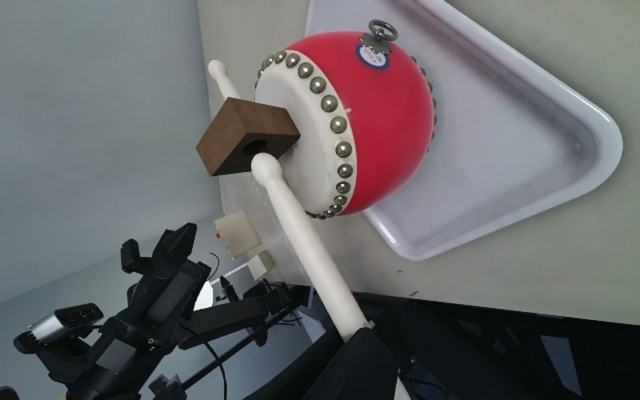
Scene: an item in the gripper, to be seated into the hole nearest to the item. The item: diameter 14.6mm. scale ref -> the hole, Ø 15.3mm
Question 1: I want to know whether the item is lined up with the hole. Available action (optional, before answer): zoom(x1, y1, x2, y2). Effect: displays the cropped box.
zoom(190, 100, 320, 230)
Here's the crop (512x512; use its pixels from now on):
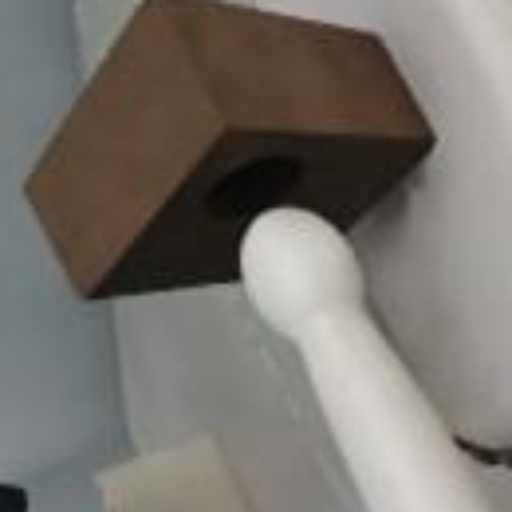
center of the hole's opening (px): (254, 188)
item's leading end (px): (268, 215)
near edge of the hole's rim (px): (242, 165)
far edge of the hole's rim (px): (265, 208)
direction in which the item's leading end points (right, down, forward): [-0.49, -0.86, 0.11]
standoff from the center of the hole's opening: 6.5 mm
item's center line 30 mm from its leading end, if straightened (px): (374, 410)
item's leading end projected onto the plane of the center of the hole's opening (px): (246, 174)

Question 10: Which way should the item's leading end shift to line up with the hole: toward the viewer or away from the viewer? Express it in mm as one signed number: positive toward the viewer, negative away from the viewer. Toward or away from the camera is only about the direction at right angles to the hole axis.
-5.0
